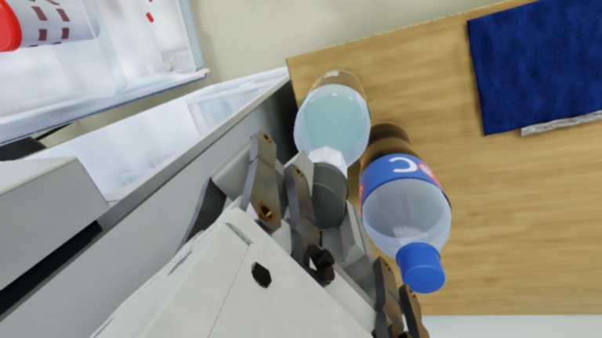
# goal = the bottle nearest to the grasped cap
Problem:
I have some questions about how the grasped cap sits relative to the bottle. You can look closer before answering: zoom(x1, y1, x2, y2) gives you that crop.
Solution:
zoom(250, 130, 350, 230)
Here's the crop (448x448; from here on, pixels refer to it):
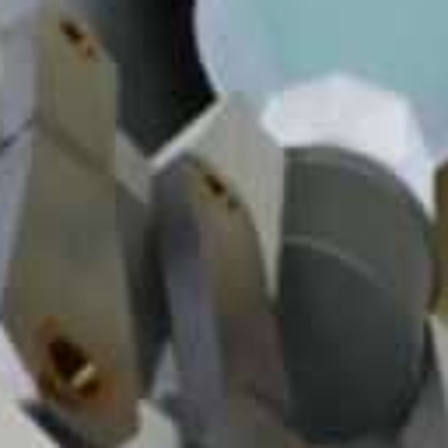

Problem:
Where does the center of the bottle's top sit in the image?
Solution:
(328, 223)

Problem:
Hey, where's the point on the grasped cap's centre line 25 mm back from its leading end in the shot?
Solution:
(288, 346)

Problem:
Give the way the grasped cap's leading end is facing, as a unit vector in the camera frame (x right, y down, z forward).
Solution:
[0.22, -0.40, 0.89]

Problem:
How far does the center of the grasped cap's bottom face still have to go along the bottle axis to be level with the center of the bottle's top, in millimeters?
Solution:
3.0 mm

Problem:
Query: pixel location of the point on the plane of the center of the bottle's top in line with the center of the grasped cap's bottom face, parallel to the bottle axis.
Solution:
(318, 250)

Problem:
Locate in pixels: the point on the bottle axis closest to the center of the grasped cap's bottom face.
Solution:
(326, 233)

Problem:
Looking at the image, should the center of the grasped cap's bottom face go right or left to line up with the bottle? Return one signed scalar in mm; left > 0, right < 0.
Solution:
-0.8

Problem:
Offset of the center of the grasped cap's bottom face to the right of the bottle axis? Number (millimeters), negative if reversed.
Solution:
-0.8

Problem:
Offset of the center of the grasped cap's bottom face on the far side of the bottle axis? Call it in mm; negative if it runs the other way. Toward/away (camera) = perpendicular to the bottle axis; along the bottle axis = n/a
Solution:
5.0

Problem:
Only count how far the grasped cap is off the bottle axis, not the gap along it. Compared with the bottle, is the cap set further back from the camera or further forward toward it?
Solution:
Further back

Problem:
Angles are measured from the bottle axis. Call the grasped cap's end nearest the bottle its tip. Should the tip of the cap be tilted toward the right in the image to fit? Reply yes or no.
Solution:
no

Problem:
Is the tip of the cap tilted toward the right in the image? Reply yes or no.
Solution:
yes
